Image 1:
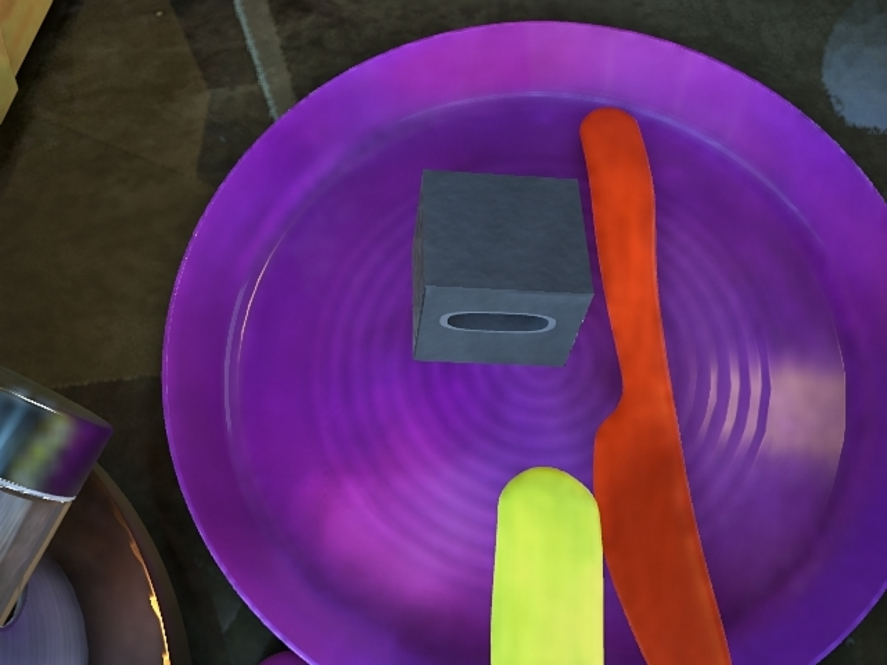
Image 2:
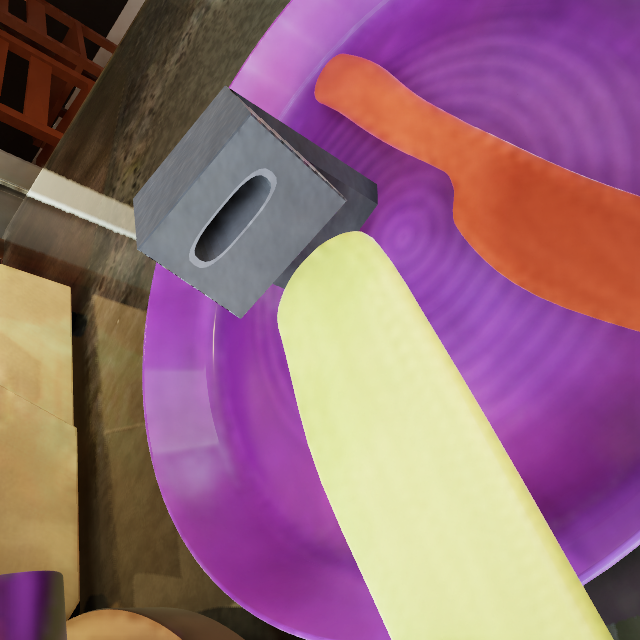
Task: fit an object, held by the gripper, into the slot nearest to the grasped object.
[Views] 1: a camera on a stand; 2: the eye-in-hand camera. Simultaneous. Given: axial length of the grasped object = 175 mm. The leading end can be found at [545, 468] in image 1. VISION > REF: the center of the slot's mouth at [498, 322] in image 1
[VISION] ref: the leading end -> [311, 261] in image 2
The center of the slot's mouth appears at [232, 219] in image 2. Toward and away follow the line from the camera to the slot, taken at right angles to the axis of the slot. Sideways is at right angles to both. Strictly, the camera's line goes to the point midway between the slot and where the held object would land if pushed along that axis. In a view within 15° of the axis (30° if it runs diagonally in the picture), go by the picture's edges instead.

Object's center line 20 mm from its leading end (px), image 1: [548, 569]
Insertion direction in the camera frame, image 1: [-0.02, -0.82, 0.57]
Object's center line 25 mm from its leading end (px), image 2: [357, 352]
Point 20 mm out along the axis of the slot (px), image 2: [251, 259]
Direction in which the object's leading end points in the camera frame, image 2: [-0.23, -0.52, 0.83]
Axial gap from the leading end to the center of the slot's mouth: 31 mm
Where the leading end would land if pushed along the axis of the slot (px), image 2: [268, 197]
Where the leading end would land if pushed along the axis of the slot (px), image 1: [533, 331]
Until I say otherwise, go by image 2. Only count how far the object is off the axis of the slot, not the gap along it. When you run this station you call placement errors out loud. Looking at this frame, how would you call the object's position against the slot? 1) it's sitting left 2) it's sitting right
2
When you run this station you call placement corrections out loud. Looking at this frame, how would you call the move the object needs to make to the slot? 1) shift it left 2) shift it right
1
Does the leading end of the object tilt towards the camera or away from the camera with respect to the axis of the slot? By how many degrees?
1 degree towards
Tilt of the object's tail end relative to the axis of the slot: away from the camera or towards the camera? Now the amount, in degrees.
1 degree away
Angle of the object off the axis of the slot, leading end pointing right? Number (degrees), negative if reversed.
3
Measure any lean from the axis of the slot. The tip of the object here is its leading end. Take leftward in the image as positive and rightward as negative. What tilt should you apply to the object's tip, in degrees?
3°
